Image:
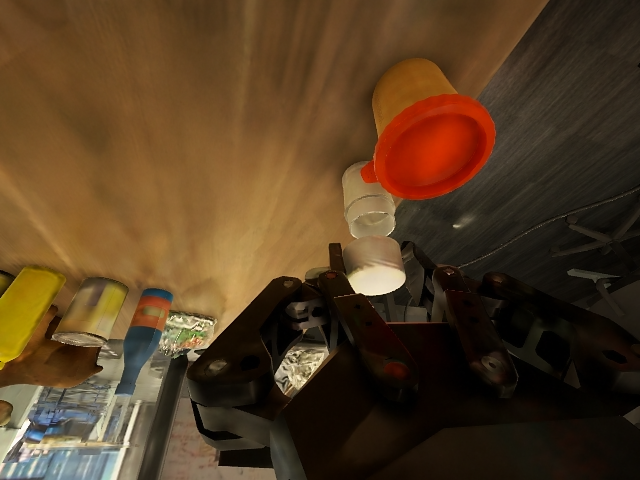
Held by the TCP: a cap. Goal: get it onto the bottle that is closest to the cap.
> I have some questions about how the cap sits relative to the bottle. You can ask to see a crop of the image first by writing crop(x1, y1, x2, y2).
crop(290, 150, 440, 300)
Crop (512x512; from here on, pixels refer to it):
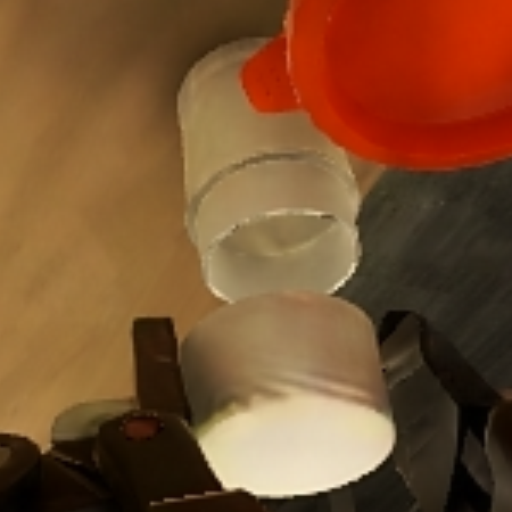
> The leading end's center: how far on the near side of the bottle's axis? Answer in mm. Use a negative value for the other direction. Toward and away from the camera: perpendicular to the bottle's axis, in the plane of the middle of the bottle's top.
+5
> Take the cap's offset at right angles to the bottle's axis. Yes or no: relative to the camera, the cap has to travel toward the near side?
No
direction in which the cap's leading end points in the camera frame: [-0.02, -0.80, 0.60]
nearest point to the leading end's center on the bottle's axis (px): (298, 362)
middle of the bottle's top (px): (281, 263)
